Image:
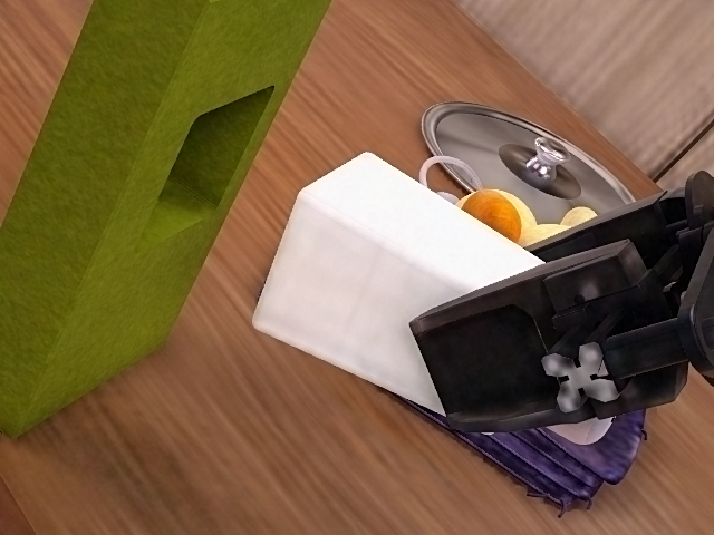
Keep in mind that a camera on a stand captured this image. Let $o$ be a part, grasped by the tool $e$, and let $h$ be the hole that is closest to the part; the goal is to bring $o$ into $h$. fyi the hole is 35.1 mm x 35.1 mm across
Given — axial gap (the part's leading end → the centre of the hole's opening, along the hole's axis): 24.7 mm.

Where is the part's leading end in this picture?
x=307, y=235
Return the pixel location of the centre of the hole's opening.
x=205, y=168
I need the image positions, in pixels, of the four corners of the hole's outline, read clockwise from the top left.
x=195, y=116, x=277, y=83, x=214, y=213, x=131, y=257
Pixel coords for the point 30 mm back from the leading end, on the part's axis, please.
x=430, y=302
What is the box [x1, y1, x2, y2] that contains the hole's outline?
[131, 83, 277, 257]
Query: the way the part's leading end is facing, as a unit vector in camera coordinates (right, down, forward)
[-0.85, -0.46, 0.24]
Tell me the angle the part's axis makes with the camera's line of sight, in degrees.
74.1°
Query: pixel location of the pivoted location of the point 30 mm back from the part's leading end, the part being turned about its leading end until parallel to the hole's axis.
x=423, y=315
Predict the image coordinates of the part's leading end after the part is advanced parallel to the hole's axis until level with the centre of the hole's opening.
x=214, y=171
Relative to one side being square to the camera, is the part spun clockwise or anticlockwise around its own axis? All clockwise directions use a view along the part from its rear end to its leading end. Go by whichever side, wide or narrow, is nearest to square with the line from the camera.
anticlockwise
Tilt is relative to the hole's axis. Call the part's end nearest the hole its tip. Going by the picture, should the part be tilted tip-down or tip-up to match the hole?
tip-up
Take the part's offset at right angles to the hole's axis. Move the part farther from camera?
No
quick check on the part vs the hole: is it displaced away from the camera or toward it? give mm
away from the camera, 6.4 mm
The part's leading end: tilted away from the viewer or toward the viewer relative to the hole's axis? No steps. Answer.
away
